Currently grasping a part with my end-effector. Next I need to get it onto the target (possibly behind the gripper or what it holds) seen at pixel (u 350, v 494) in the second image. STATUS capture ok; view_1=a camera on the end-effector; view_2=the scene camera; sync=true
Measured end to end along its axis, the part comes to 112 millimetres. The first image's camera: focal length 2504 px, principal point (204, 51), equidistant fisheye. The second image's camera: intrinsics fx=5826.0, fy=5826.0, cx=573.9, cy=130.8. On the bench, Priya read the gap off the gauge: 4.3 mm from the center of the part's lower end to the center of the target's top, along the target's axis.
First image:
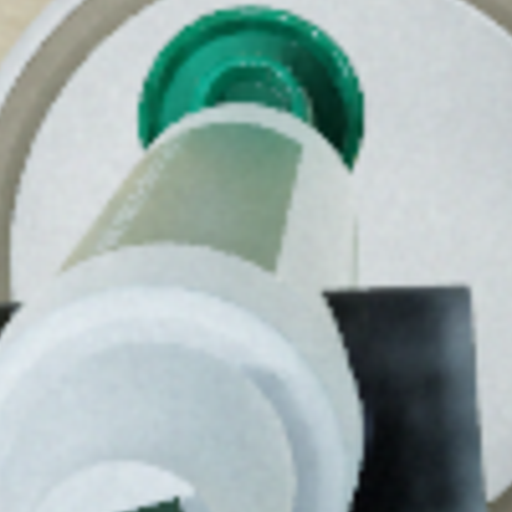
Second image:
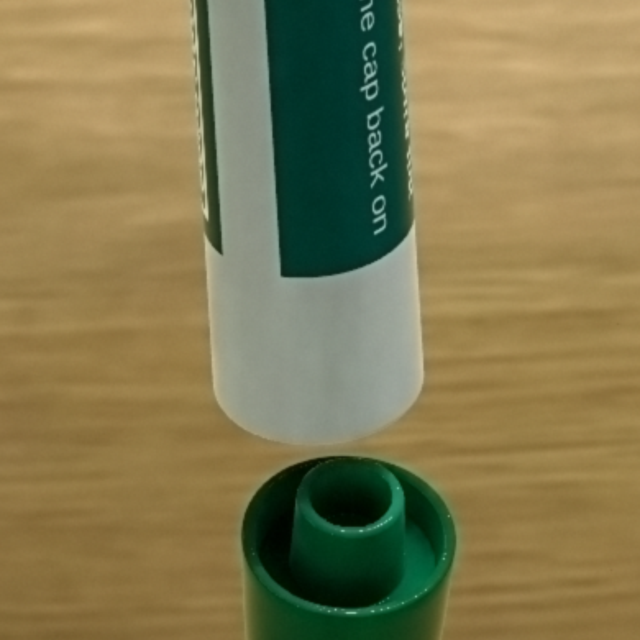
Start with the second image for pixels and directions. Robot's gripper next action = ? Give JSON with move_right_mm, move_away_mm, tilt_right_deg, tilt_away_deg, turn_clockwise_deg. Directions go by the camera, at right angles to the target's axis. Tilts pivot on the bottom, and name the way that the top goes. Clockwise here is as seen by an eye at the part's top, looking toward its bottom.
{"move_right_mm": 3.2, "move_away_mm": -8.7, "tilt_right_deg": 5, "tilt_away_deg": -11, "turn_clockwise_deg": 0}
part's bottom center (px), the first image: (241, 220)
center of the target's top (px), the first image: (248, 109)
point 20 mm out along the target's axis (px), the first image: (235, 71)
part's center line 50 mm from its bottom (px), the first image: (207, 319)
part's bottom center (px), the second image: (319, 385)
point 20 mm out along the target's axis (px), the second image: (358, 336)
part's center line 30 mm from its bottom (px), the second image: (301, 97)
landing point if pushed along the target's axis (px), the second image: (317, 418)
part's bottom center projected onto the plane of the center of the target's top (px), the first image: (243, 224)
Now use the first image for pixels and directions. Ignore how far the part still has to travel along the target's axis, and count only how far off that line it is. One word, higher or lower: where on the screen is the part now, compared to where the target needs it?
lower
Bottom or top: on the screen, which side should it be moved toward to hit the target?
top
